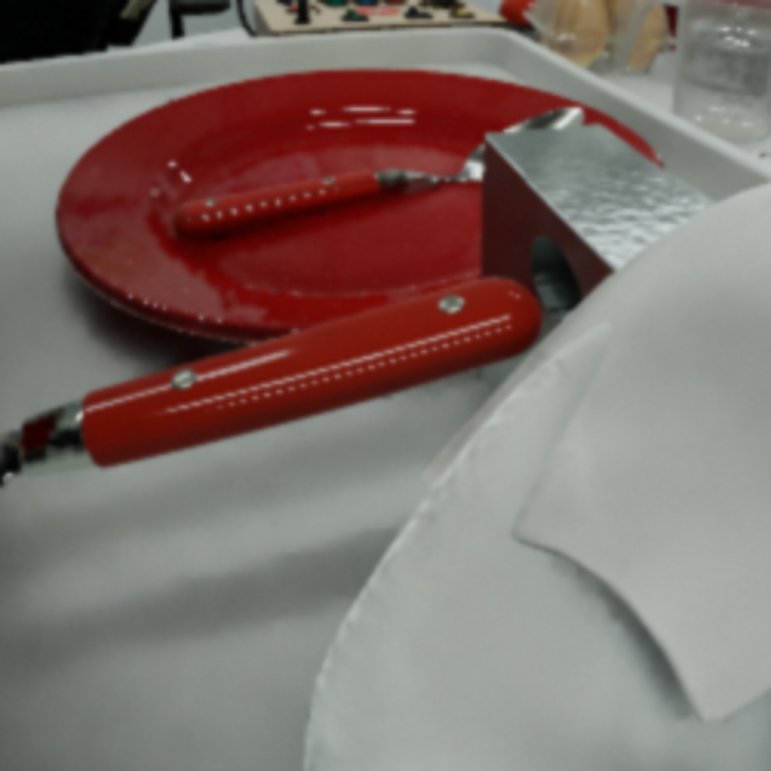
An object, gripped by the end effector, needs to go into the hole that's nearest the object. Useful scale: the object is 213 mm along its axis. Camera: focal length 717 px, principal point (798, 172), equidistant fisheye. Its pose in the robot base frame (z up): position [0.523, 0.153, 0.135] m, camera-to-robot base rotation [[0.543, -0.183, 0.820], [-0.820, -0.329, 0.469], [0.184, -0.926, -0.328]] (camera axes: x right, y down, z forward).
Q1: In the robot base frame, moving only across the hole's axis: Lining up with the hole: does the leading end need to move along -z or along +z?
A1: +z

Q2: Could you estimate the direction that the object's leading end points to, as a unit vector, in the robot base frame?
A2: [0.97, -0.23, 0.09]

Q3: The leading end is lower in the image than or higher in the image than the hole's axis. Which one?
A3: lower

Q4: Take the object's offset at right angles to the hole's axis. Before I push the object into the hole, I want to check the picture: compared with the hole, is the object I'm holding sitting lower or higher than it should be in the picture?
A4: lower

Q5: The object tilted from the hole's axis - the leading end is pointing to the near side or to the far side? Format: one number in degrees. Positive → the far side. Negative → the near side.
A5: -3

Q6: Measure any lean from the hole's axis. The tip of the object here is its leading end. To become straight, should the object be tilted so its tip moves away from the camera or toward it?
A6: It should be tilted so its tip moves away from the camera.

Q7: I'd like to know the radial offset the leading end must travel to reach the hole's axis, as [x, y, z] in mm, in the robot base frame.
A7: [0.7, 3.2, 2.0]

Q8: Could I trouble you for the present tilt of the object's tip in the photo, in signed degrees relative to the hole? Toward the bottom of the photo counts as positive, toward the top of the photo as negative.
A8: -4°

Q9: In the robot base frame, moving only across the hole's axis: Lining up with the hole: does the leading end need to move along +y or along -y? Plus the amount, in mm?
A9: +y, 3.2 mm

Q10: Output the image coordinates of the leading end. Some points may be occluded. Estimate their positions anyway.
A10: (537, 305)

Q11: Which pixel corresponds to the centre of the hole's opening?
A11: (555, 282)

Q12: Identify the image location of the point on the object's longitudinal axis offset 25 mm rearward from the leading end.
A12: (413, 342)

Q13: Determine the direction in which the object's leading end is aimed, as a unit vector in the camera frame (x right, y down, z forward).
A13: [0.73, -0.19, 0.66]

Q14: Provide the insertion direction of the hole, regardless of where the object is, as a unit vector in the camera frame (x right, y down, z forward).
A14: [0.71, -0.10, 0.69]

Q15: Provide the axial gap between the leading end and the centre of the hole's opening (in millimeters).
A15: 5.3 mm

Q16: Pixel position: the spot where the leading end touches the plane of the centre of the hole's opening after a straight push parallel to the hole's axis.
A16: (562, 300)
